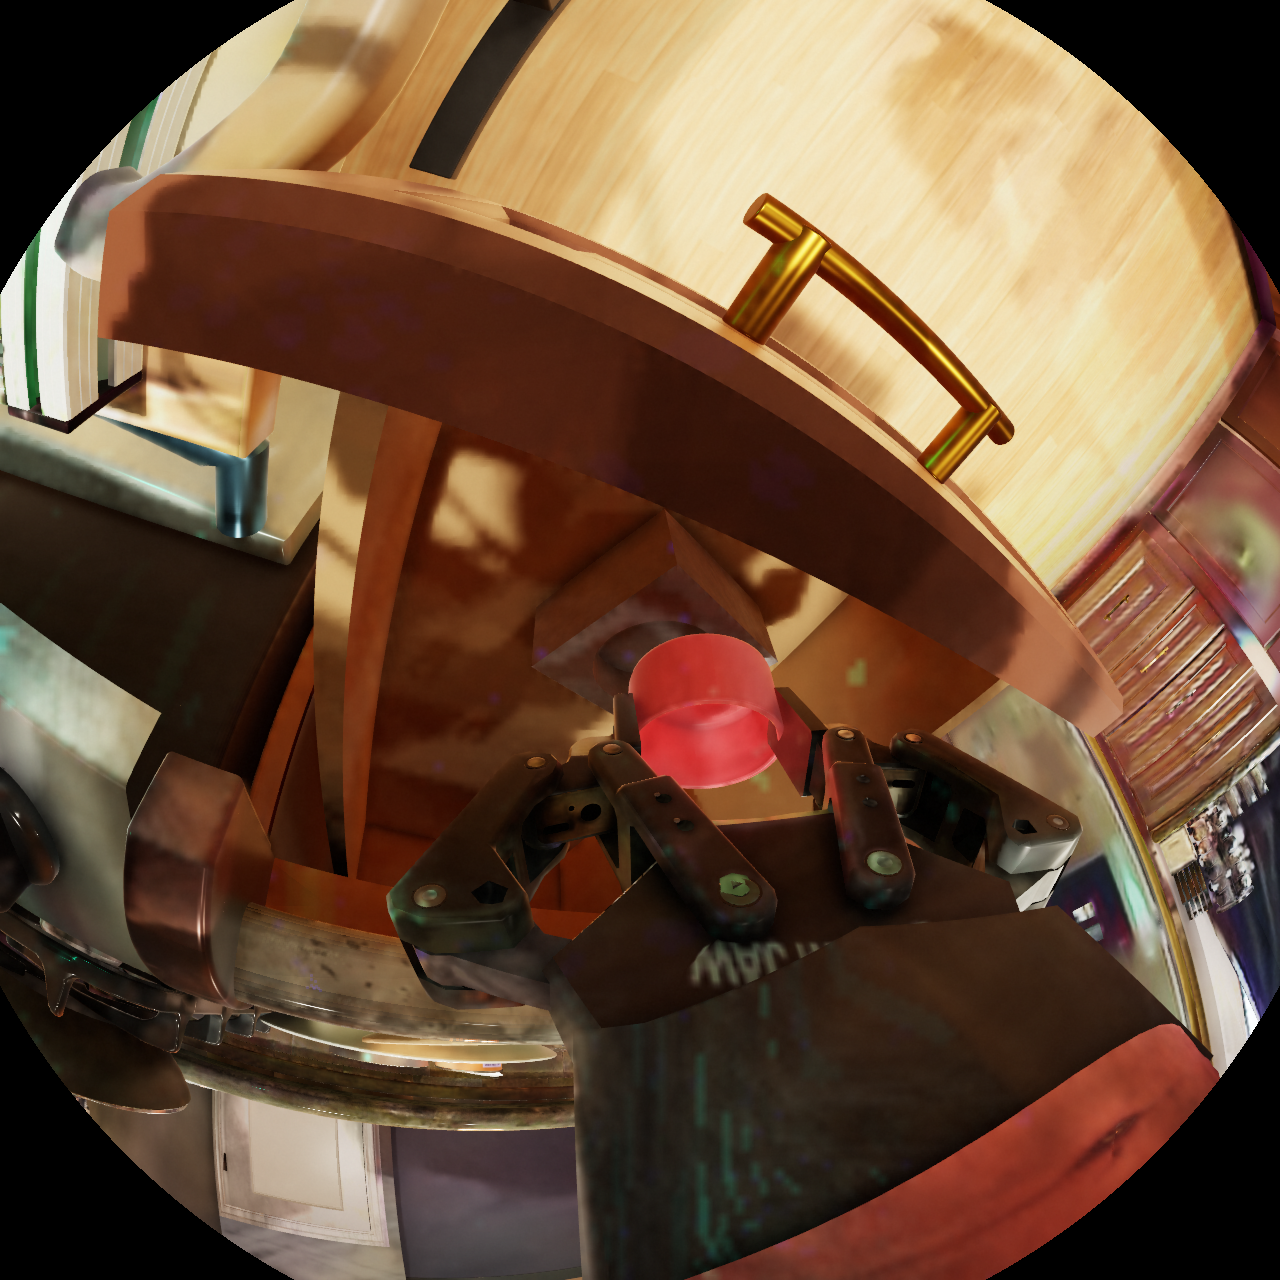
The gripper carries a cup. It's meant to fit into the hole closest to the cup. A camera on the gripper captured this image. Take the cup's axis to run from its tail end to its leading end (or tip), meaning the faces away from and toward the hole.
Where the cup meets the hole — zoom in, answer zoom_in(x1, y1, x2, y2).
zoom_in(510, 400, 880, 770)
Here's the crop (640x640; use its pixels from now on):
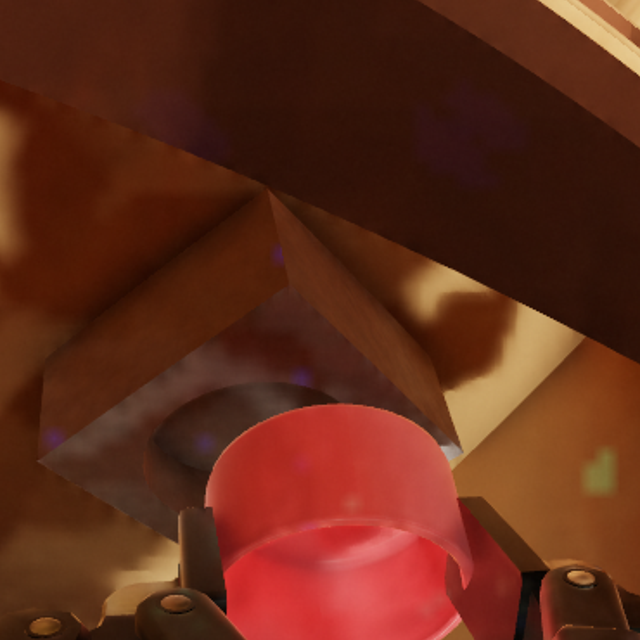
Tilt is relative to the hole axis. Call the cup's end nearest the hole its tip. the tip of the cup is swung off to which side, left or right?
right
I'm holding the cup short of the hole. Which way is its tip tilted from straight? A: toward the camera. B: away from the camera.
B
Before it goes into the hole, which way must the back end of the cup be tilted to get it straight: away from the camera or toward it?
The back end must be tilted 4° away from the camera.
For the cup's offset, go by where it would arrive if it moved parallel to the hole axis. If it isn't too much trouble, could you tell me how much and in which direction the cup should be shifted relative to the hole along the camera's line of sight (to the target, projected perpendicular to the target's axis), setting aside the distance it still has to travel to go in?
17 mm away from the camera
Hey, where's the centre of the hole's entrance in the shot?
(254, 461)
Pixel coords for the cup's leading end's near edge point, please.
(318, 399)
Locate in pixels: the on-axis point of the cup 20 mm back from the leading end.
(335, 560)
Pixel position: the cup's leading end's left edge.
(212, 498)
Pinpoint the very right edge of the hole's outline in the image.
(364, 442)
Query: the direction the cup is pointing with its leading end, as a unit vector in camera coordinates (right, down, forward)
[0.01, -0.69, 0.72]
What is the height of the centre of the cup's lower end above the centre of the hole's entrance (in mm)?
25
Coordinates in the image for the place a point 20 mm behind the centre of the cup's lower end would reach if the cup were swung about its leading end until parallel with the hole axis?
(344, 563)
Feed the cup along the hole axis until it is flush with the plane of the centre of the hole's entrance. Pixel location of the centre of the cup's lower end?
(311, 403)
